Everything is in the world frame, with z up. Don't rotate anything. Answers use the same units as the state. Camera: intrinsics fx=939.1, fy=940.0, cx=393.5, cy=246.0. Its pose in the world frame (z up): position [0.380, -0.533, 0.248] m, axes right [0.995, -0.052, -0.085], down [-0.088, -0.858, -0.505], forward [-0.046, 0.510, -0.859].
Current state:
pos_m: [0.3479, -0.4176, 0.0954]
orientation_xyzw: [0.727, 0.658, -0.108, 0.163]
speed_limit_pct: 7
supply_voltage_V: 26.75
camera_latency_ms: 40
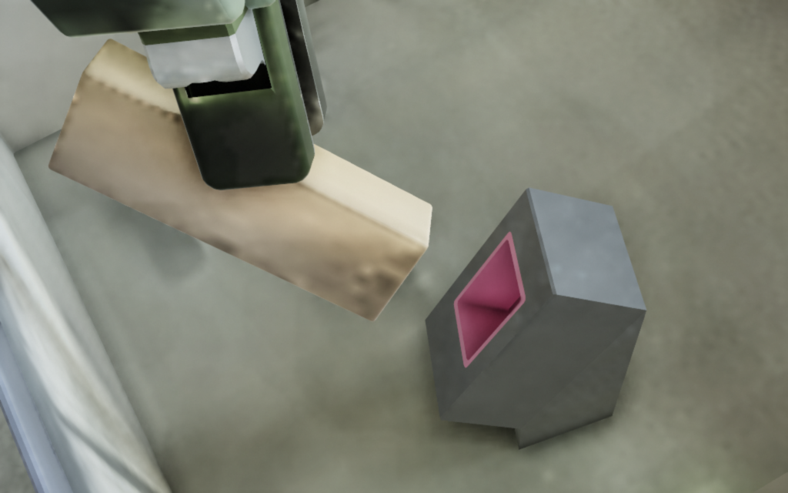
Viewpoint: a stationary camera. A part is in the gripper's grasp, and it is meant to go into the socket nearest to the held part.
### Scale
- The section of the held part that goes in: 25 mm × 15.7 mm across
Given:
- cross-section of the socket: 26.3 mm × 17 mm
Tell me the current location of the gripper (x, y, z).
[0.3479, -0.4176, 0.0954]
